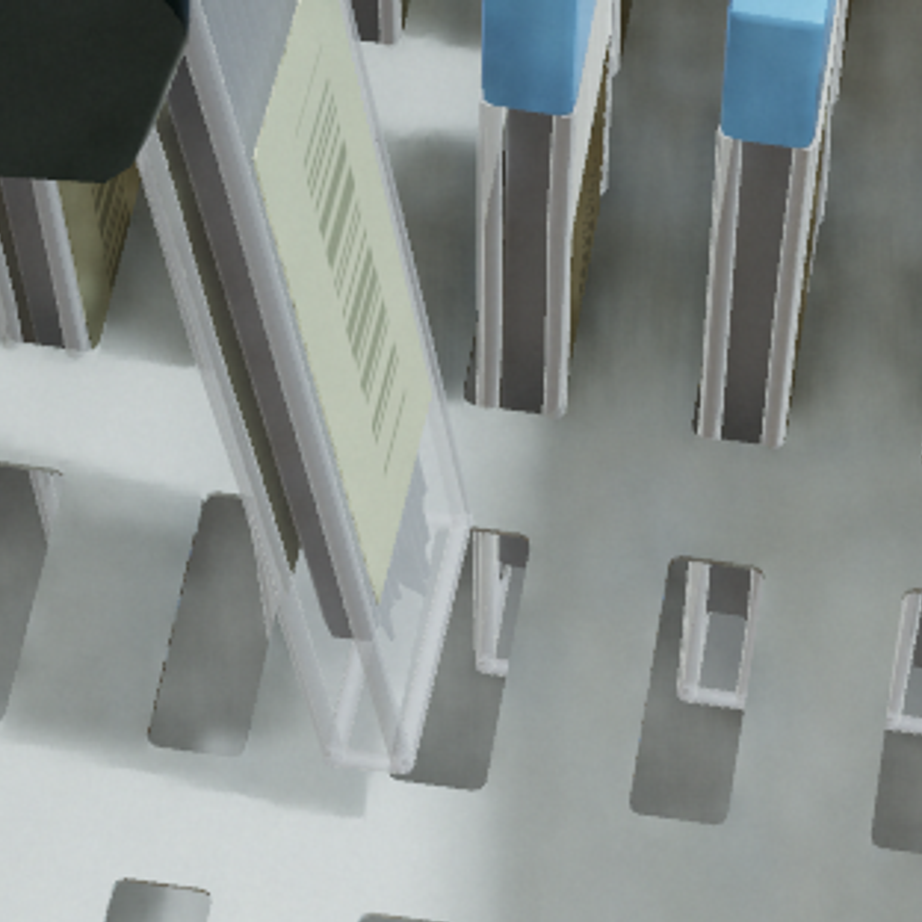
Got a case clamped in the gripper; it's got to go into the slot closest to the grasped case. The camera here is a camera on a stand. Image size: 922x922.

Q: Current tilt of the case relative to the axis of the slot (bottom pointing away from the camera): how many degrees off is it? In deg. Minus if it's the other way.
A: -5
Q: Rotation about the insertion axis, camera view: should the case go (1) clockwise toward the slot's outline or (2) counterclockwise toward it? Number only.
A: 2
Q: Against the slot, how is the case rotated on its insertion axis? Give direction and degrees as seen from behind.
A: Clockwise 2°
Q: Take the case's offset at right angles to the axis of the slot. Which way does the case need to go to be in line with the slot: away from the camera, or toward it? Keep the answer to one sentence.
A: It needs to go away from the camera.
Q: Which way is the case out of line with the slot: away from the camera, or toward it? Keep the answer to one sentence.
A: It is out of line toward the camera.
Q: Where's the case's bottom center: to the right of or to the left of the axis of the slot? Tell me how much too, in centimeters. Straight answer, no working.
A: left, 0.34 cm
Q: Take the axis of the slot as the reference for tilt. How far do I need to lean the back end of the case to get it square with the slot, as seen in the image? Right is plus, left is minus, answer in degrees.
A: 7°
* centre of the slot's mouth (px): (460, 655)
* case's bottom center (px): (401, 642)
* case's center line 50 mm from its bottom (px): (235, 37)
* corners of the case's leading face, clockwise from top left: (388, 510), (477, 518), (415, 780), (322, 771)
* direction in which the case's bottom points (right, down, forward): [0.08, 0.51, 0.86]
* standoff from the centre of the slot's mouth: 0.52 cm
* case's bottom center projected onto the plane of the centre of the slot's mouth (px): (404, 687)
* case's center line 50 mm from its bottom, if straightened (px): (364, 95)
